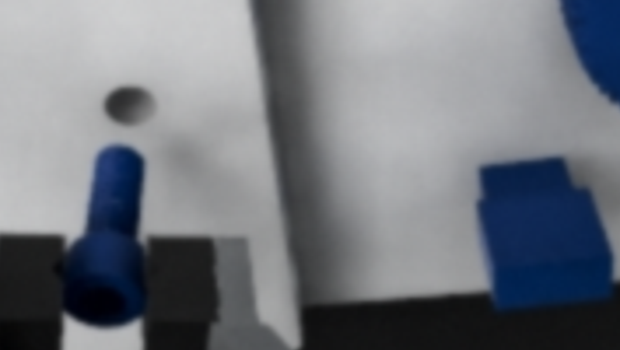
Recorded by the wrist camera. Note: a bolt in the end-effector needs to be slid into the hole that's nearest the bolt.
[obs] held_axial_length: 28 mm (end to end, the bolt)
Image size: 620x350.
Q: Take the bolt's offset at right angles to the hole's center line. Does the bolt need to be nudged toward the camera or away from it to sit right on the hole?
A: Toward it
